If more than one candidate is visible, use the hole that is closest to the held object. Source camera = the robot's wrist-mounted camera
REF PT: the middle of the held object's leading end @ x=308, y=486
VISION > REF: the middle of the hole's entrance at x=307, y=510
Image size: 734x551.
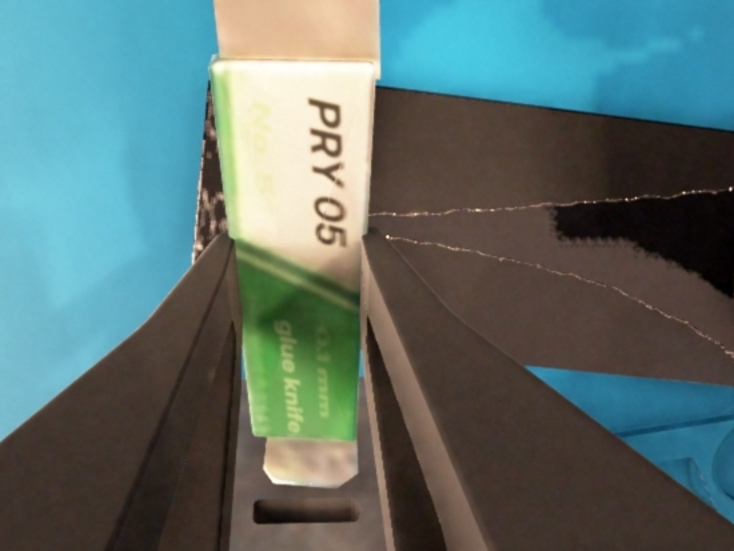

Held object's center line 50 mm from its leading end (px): x=305, y=320
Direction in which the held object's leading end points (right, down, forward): [0.02, 0.84, 0.55]
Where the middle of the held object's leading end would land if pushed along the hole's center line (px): x=308, y=500
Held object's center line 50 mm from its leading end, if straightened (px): x=306, y=292

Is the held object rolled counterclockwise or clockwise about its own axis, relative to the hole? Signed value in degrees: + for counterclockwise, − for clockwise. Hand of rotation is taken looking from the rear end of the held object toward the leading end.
-3

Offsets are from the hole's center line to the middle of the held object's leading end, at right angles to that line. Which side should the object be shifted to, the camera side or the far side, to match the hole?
The camera side, 2.6 mm.

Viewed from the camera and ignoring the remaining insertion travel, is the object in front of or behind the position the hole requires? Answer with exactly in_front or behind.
behind

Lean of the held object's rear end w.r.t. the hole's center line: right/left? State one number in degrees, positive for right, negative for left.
0

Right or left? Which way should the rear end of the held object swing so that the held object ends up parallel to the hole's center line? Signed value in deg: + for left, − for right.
0

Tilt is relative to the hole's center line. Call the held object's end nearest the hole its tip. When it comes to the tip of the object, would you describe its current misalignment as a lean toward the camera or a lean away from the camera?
Away

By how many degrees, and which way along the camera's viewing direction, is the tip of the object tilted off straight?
9° away from the camera
